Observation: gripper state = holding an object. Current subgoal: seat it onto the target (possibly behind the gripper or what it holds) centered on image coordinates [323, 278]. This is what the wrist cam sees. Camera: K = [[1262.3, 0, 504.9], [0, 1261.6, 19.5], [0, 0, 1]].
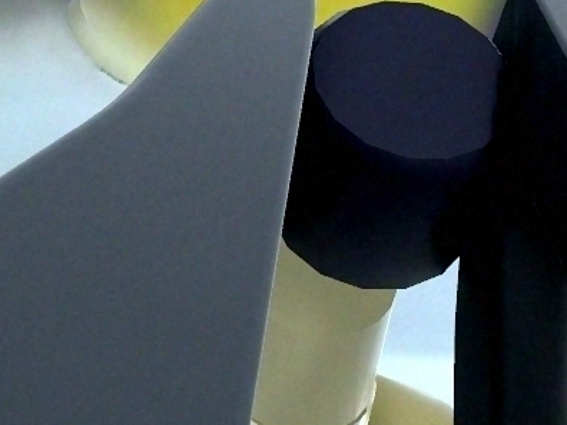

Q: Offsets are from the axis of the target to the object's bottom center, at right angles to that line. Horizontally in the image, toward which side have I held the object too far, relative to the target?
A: The right.

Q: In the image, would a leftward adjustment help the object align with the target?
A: Yes

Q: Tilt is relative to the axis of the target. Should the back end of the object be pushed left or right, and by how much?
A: Left, 4°

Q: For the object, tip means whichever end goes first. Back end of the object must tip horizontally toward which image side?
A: Left

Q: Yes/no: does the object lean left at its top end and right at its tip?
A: no

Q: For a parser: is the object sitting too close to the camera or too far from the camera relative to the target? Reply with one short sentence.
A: It is too close to the camera.

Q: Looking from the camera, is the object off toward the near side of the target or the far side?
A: Near side

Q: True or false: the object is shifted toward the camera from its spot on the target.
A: True

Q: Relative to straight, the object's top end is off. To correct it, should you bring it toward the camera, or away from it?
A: away

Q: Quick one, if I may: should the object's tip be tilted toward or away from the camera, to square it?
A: Toward
